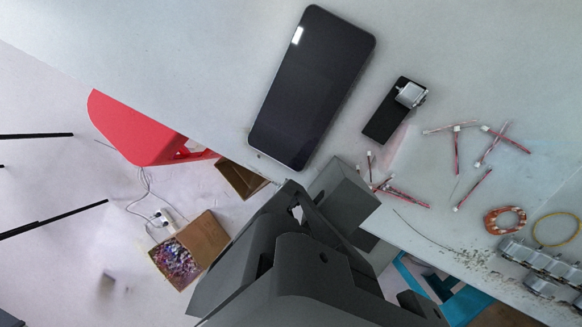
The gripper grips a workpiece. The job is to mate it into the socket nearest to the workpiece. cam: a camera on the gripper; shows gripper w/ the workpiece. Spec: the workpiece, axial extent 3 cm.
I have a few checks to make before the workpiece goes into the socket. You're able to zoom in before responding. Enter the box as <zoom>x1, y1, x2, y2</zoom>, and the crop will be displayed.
<zoom>240, 160, 340, 260</zoom>
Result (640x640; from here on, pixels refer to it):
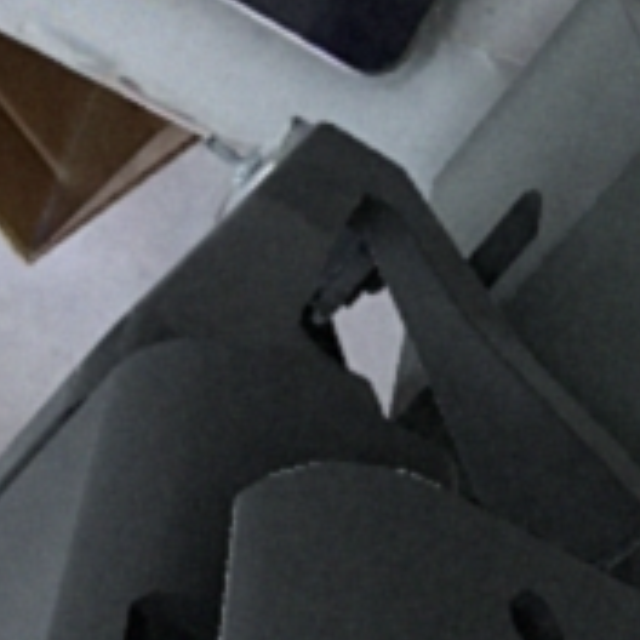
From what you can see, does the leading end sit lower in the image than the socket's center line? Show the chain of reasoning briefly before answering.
Leading end at [389, 270], socket at [490, 258]
Gap along the axis ≈ 10.2 mm
Pushed straight in, it lands at [450, 315]
Its miss has a component of 69.8 px down in the image
Scale that way ≈ 7.47 px/mm
Offset = 69.8 / 7.47 = 9.3 mm
Final answer: Yes
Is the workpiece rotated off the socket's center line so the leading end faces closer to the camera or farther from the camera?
Farther
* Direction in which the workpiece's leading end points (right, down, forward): [0.79, 0.60, 0.12]
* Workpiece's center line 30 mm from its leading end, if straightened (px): [209, 138]
